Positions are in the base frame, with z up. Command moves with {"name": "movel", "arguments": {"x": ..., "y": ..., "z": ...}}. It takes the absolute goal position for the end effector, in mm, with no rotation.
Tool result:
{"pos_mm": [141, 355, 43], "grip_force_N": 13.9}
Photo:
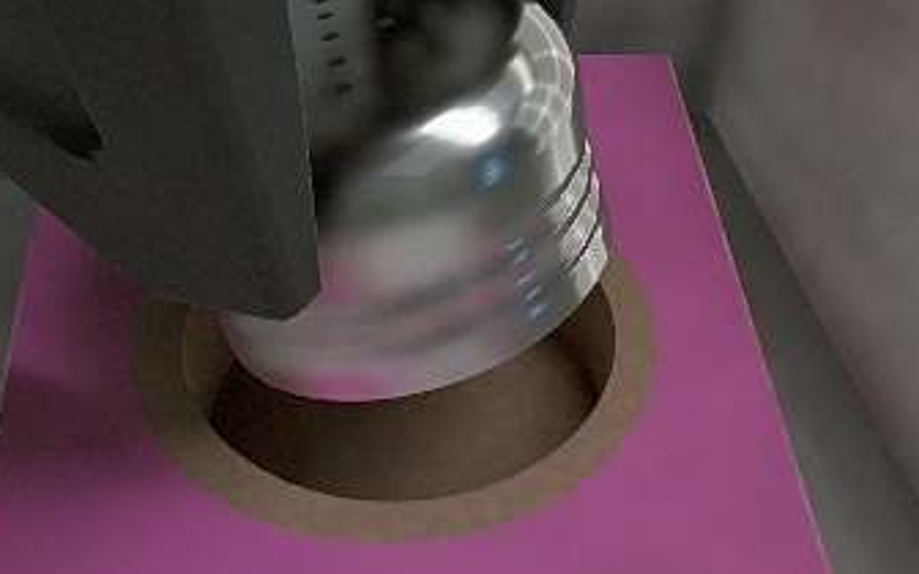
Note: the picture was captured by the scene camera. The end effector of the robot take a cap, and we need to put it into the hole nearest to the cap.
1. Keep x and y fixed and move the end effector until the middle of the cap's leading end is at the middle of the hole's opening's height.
{"name": "movel", "arguments": {"x": 141, "y": 355, "z": 36}}
